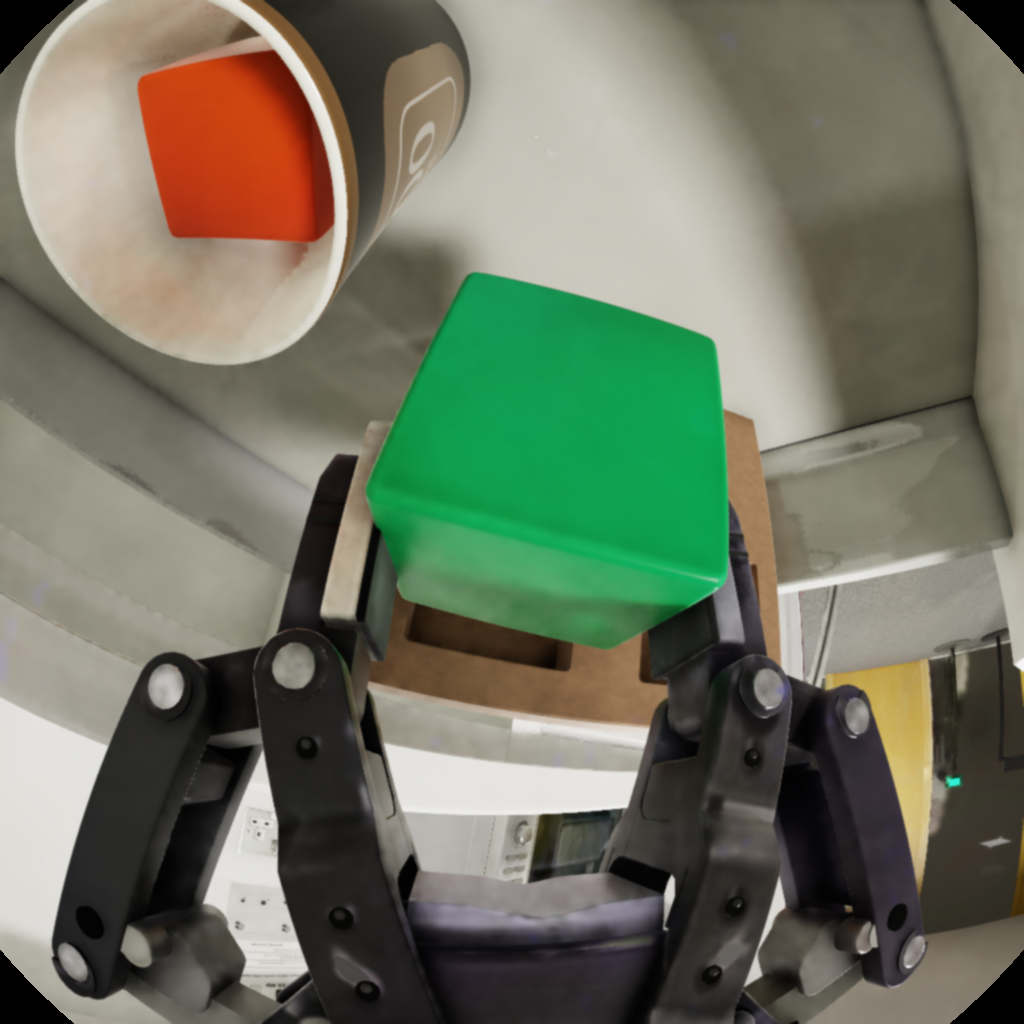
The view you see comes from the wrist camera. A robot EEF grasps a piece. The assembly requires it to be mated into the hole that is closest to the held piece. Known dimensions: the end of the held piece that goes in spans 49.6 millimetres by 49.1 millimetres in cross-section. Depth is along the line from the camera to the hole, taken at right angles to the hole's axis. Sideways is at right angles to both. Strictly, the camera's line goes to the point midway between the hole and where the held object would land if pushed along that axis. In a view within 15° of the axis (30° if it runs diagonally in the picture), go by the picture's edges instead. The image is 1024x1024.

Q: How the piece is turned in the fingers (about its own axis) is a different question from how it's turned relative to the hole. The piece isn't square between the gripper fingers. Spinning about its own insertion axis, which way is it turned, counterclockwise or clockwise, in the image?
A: clockwise
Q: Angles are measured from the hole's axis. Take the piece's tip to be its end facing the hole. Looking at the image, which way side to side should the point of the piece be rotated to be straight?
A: Left
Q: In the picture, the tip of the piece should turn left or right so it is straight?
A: left
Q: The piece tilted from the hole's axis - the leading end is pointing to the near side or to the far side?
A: Far side
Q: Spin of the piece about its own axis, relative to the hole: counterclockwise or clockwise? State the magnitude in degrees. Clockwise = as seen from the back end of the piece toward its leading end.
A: Clockwise, 3.5°
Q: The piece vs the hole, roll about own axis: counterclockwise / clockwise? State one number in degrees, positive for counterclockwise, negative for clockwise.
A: -3.5
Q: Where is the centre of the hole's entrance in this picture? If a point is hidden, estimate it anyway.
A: (501, 577)
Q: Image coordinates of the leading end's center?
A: (528, 528)
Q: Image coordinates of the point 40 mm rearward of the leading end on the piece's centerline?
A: (565, 429)
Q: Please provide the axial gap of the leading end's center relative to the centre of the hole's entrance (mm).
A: 36.1 mm
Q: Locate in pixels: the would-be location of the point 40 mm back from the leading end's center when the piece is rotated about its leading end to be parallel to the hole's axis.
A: (580, 426)
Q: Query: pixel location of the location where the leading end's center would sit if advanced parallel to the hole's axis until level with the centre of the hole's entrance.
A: (503, 578)
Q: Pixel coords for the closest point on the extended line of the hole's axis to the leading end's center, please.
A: (526, 527)
